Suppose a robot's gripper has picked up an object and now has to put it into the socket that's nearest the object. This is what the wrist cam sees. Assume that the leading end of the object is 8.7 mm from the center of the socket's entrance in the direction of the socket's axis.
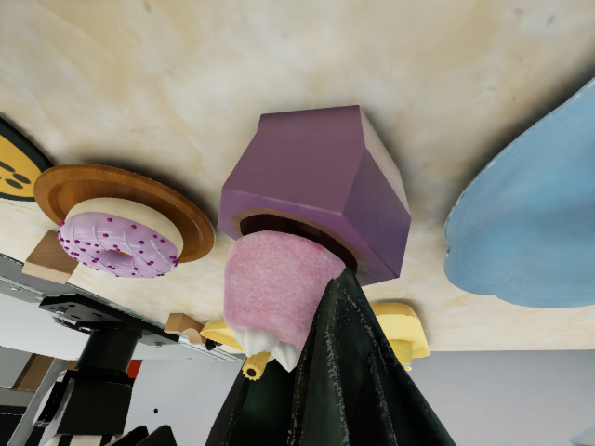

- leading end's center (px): [290, 264]
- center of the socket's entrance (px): [296, 250]
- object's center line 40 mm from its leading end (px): [263, 358]
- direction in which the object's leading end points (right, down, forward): [0.23, -0.78, 0.57]
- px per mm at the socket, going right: 2.1
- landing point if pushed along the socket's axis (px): [297, 248]

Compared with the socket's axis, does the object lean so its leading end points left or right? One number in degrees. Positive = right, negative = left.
-6

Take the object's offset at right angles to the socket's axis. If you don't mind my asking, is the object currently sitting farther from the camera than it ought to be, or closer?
closer

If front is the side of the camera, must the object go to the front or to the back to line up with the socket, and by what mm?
To the back, 3.2 mm.

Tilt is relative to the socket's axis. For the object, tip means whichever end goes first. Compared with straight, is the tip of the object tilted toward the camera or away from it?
The tip is tilted 9° away from the camera.

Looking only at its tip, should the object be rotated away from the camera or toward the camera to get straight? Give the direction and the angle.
Toward the camera, 9°
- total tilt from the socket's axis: 11 degrees
